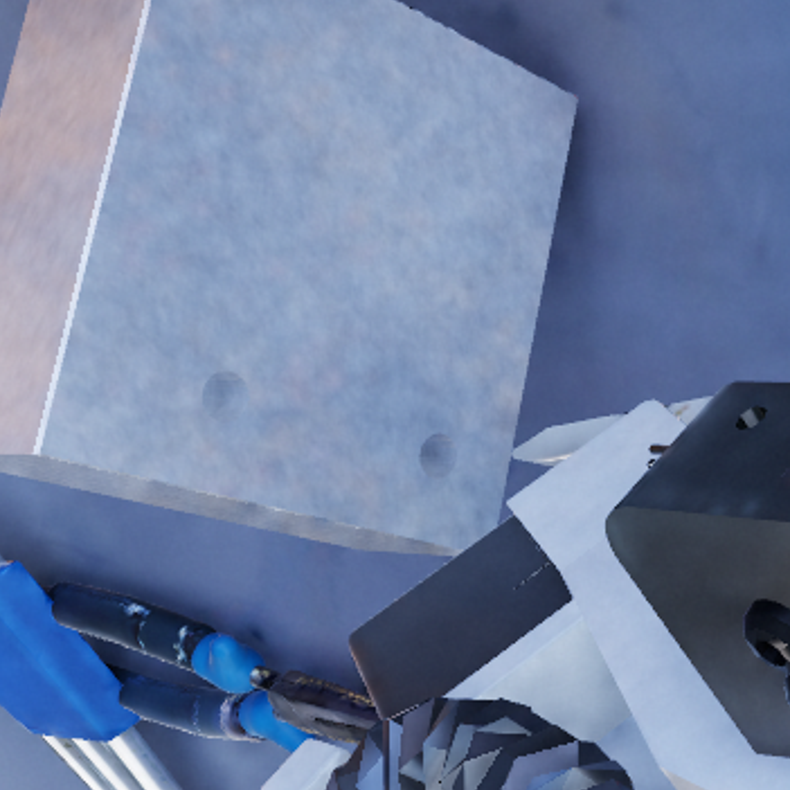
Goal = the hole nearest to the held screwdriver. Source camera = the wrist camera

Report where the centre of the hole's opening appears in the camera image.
(438,456)
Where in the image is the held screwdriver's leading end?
(515,453)
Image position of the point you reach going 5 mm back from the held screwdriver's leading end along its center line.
(539,450)
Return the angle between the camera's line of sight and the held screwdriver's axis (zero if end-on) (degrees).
44 degrees
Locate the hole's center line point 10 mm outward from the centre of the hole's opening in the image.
(482,456)
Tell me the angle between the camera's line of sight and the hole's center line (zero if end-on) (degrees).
38 degrees
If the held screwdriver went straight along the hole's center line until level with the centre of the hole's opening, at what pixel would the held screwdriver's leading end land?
(481,453)
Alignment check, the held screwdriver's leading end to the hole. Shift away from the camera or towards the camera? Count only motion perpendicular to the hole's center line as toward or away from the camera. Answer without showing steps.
Towards
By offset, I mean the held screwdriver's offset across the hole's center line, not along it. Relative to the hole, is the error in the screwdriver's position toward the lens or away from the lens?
Away from the lens
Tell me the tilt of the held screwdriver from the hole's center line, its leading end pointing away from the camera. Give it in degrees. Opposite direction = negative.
-3
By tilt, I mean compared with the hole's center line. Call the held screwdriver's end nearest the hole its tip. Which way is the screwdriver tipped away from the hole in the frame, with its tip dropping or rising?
dropping
